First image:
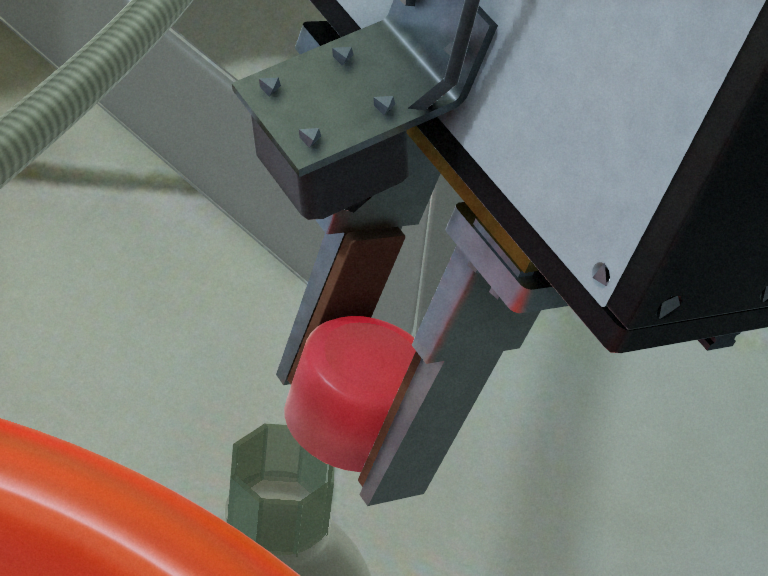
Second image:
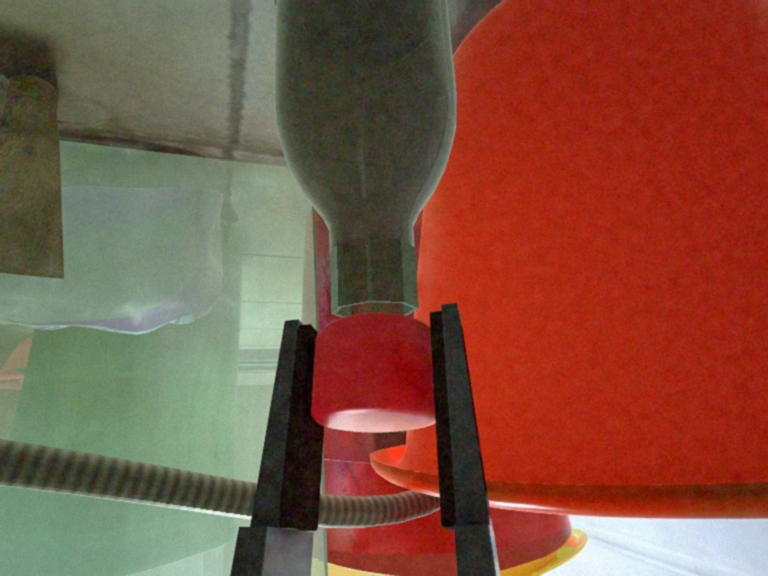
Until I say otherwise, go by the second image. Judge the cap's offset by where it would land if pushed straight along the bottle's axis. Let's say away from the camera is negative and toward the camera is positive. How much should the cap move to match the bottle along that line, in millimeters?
-14.9 mm
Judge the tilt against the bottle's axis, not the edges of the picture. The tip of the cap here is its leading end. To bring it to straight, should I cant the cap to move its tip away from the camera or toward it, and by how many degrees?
Tip toward the camera, 11°
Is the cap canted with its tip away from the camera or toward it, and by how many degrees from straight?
Tip away from the camera, 11°
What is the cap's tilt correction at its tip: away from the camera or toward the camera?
The tip needs 11° toward the camera.
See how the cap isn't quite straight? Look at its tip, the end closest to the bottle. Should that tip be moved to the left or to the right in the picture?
Left
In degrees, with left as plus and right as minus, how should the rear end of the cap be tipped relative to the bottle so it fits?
-2°
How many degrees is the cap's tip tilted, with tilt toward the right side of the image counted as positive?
2°
